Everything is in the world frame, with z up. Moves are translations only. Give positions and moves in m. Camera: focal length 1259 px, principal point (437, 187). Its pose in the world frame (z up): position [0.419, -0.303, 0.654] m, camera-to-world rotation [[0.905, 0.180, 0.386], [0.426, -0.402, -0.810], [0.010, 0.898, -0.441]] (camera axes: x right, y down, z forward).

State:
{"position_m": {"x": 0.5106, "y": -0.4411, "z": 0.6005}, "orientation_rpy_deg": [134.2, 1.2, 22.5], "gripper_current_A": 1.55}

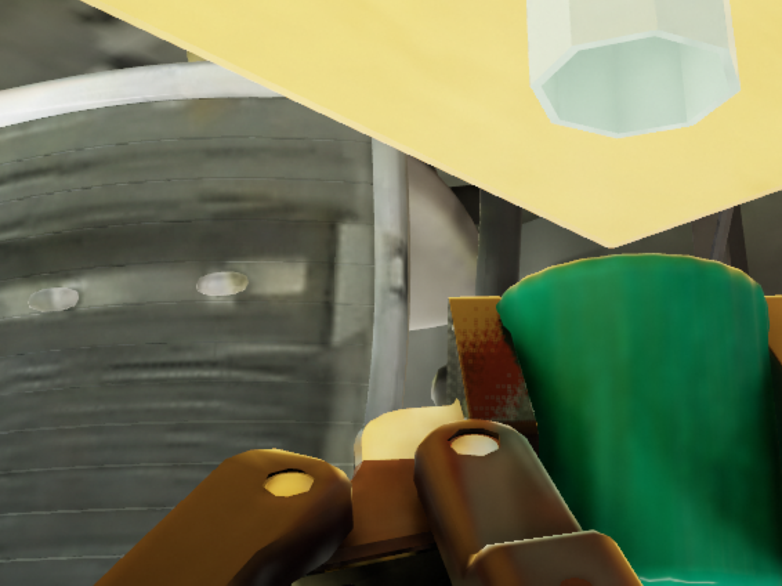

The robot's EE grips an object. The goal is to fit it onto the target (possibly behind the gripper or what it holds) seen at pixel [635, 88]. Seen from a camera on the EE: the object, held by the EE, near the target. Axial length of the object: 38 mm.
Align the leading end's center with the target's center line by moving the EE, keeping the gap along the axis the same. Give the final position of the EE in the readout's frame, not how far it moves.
{"x": 0.5120, "y": -0.4373, "z": 0.6005}
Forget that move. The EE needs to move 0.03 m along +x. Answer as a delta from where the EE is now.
{"x": 0.0300, "y": 0.0000, "z": 0.0000}
